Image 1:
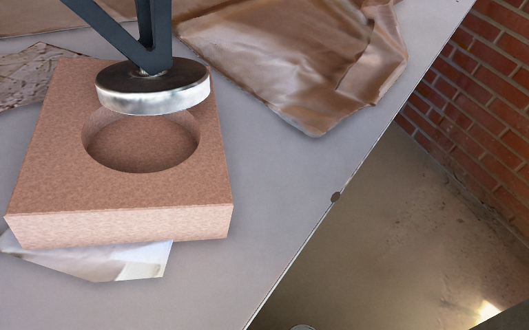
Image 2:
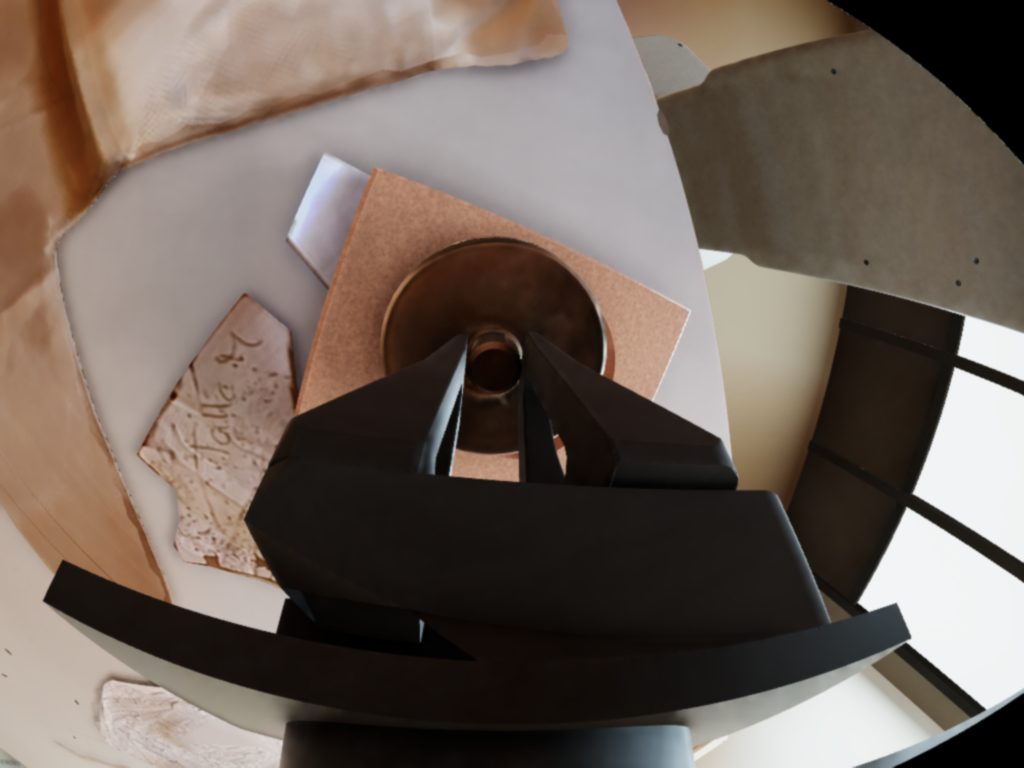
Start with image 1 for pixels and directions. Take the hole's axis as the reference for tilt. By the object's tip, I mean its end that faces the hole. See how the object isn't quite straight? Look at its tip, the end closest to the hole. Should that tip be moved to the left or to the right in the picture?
Left
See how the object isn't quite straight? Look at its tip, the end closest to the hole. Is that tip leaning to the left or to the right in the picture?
Right
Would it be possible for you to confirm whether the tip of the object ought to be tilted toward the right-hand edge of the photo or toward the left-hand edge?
It ought to be tilted toward the left-hand edge.
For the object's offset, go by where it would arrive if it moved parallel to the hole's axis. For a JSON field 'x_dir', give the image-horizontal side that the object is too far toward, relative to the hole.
right
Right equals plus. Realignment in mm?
-9.3 mm
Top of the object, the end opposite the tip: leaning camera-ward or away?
Away
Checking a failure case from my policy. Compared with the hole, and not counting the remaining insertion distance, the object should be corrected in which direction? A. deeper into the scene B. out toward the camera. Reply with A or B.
B
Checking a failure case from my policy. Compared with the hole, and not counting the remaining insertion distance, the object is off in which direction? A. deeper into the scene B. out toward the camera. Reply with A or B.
A
